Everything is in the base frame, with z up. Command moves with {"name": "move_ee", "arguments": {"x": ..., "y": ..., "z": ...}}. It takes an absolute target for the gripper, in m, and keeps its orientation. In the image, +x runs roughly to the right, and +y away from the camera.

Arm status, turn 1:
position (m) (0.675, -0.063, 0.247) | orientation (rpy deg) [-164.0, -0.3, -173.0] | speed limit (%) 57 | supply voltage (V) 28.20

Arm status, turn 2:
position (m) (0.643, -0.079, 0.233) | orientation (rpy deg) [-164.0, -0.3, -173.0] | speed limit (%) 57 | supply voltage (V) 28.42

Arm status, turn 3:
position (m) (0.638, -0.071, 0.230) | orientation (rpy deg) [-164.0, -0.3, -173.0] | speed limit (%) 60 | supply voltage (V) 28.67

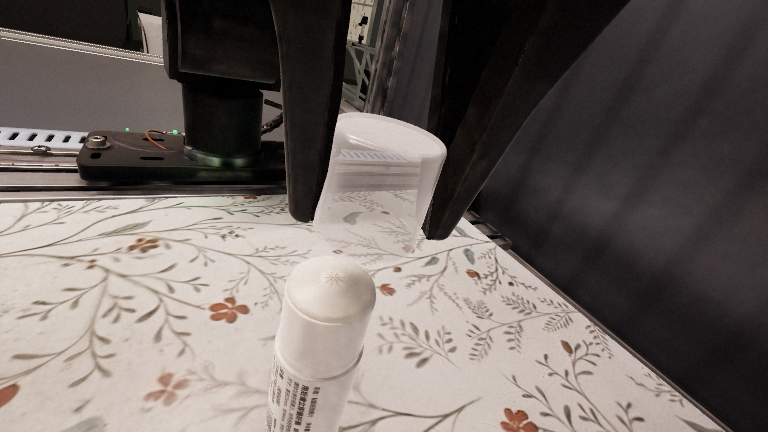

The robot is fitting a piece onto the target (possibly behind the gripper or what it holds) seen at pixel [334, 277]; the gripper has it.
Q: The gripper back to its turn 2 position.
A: {"name": "move_ee", "arguments": {"x": 0.643, "y": -0.079, "z": 0.233}}
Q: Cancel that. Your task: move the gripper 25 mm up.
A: {"name": "move_ee", "arguments": {"x": 0.638, "y": -0.071, "z": 0.255}}
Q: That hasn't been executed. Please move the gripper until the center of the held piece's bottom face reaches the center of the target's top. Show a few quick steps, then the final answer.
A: Now at (0.638, -0.071, 0.230)
Move by (-0.005, -0.006, -0.013)
x: 0.638 - 0.005 = 0.633
y: -0.071 - 0.006 = -0.077
z: 0.230 - 0.013 = 0.217
=> {"name": "move_ee", "arguments": {"x": 0.633, "y": -0.077, "z": 0.217}}
